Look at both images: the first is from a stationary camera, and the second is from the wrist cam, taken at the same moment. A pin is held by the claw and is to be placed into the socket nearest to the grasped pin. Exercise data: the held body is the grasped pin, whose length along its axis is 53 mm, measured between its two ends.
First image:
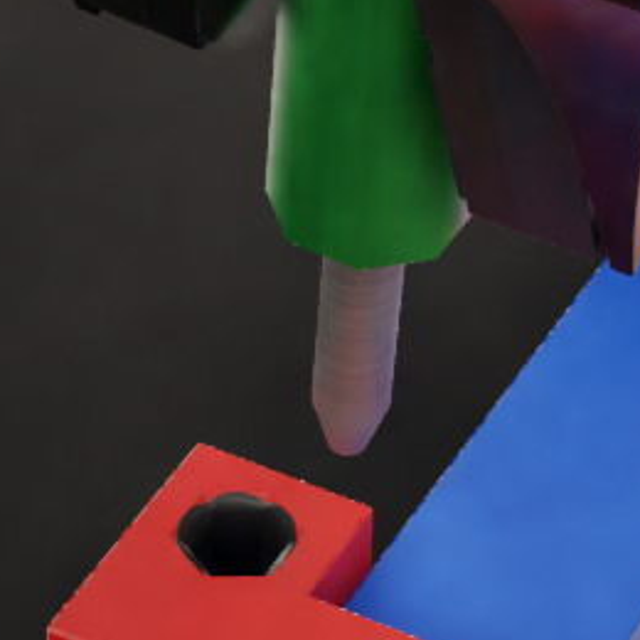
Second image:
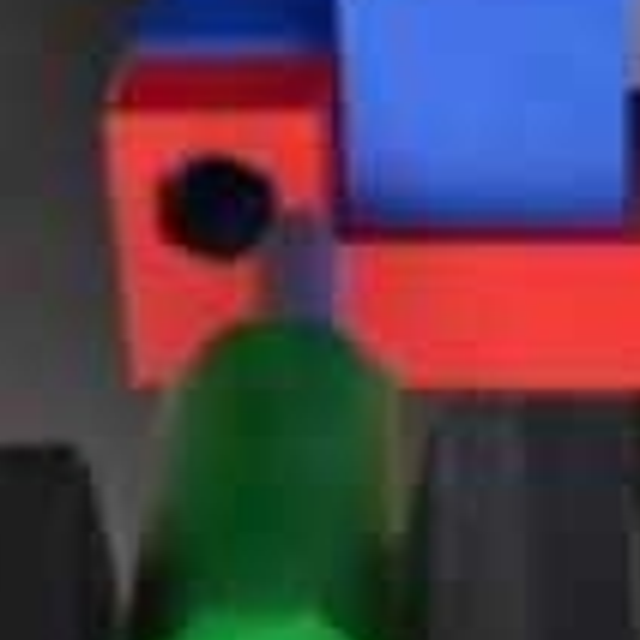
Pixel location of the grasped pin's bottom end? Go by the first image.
(346,444)

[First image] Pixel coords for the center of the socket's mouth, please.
(237,533)

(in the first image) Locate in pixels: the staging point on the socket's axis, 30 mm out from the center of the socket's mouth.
(235,240)

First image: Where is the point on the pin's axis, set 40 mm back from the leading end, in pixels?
(384,37)

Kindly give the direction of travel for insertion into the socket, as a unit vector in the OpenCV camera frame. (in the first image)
[0.02, 0.78, 0.62]

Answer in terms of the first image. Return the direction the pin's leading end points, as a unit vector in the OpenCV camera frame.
[-0.03, 0.76, 0.64]

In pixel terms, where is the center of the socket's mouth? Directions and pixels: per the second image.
(217,206)

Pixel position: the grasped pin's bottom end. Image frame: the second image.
(300,222)

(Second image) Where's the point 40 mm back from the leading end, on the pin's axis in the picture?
(270,565)

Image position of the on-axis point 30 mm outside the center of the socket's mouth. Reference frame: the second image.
(156,426)

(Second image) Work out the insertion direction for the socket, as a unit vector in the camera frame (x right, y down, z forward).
[0.12, -0.52, 0.84]

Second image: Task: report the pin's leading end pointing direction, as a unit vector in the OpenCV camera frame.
[0.06, -0.53, 0.85]

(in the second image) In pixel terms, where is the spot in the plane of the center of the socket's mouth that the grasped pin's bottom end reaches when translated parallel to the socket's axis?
(313,159)

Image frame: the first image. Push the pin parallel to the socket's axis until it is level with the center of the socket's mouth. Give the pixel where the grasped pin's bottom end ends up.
(345,535)

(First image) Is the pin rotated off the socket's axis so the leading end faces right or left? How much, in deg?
Left, 2.9°

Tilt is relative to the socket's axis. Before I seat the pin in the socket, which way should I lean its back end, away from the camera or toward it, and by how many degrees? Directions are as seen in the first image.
Away from the camera, by 1.8 degrees.

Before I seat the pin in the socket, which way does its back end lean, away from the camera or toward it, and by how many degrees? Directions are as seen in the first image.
Toward the camera, by 1.8 degrees.

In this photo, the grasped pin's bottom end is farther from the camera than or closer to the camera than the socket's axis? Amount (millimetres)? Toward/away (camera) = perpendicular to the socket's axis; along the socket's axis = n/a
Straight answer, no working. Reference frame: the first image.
Closer, 0.1 mm

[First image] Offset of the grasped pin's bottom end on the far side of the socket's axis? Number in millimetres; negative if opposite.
-0.1

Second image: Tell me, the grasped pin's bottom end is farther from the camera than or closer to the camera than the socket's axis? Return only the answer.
Closer

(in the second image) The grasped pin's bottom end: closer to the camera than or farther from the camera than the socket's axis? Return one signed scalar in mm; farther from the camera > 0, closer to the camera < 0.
-5.8

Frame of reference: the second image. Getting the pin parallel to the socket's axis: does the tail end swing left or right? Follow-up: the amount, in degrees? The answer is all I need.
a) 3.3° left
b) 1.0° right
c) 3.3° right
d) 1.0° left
a

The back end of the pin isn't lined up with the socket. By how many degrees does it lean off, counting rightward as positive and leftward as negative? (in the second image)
+3.3°
